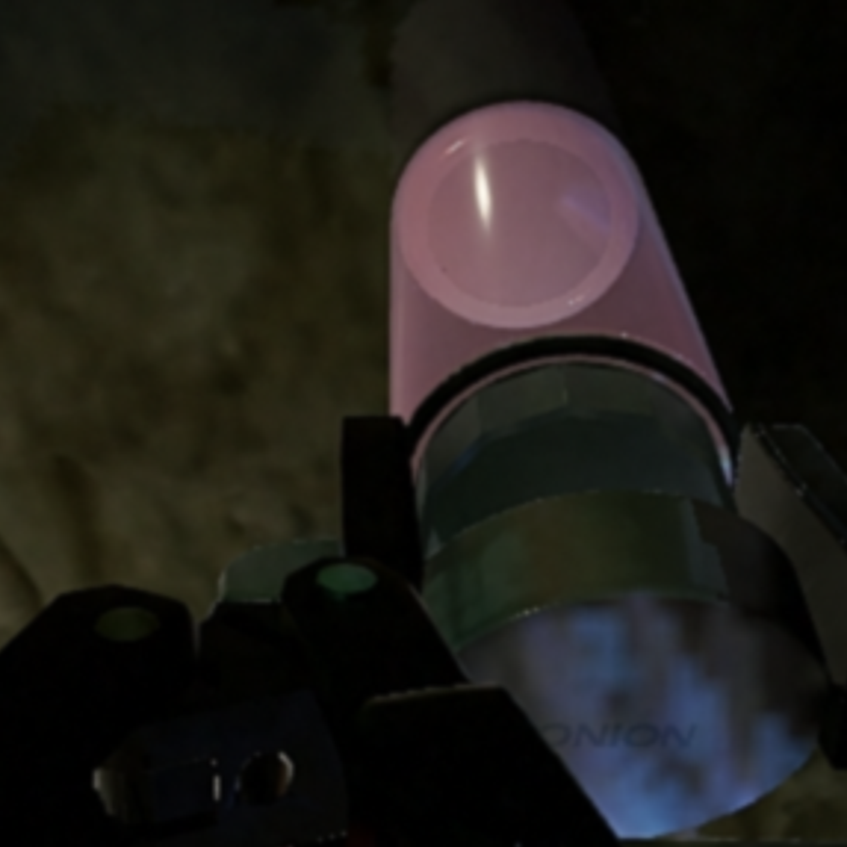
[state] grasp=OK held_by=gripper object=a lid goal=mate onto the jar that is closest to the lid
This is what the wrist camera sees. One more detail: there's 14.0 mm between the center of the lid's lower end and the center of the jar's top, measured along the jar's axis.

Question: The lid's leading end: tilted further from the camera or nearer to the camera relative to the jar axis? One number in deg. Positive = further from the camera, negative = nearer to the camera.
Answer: -12
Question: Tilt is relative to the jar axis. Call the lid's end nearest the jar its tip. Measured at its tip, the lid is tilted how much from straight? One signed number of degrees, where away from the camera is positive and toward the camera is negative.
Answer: -12°
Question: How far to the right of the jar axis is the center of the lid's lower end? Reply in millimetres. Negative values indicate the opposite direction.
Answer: 0.0
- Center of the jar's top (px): [577, 543]
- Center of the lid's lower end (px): [593, 627]
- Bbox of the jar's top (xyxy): [414, 406, 740, 666]
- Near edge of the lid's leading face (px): [568, 491]
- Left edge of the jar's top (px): [417, 568]
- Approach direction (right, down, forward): [0.03, -0.46, 0.89]
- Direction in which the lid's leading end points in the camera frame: [-0.02, -0.63, 0.78]
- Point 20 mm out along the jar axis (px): [600, 666]
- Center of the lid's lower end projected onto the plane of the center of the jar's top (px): [577, 544]
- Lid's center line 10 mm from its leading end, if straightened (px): [606, 695]
